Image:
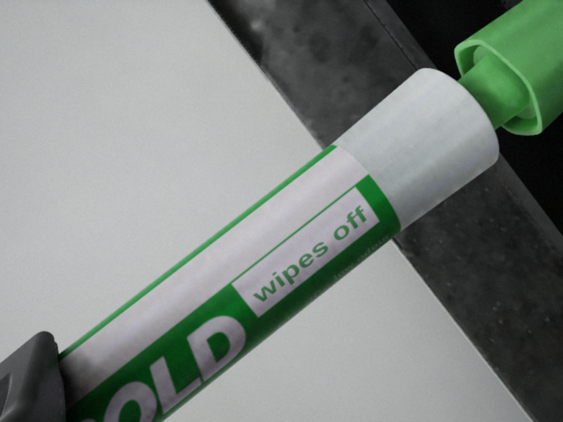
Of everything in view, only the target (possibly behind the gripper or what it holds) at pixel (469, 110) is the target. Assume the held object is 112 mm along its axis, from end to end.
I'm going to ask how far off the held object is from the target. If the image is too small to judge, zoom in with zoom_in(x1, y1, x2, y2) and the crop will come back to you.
zoom_in(303, 50, 563, 310)
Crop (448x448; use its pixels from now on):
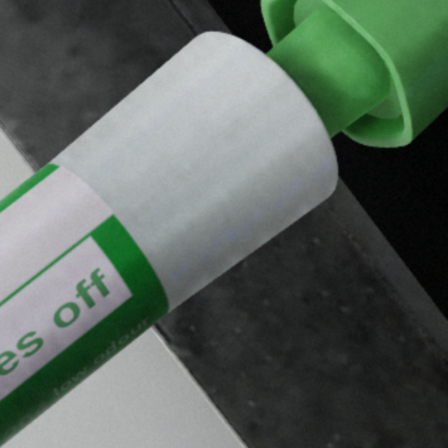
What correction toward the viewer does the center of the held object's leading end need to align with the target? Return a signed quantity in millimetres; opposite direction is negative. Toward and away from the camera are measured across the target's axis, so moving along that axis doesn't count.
0.6
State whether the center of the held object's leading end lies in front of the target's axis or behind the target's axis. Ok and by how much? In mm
0.6 mm behind
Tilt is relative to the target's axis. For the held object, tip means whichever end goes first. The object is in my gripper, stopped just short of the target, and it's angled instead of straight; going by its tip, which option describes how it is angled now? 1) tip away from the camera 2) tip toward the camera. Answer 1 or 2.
1
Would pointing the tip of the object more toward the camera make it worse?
No
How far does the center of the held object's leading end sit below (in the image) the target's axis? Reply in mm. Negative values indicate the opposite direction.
-0.6
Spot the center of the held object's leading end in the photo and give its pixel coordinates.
(261, 116)
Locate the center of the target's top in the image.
(287, 104)
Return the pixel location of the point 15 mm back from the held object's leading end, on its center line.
(136, 215)
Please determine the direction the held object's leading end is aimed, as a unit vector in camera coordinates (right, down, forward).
[0.79, -0.61, 0.09]
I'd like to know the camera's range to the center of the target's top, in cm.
9.6 cm
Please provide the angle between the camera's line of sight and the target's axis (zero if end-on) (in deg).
69
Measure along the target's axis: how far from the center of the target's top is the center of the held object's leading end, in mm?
2.4 mm
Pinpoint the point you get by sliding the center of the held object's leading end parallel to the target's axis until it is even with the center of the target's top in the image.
(281, 100)
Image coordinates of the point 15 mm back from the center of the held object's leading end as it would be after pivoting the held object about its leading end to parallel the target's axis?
(133, 217)
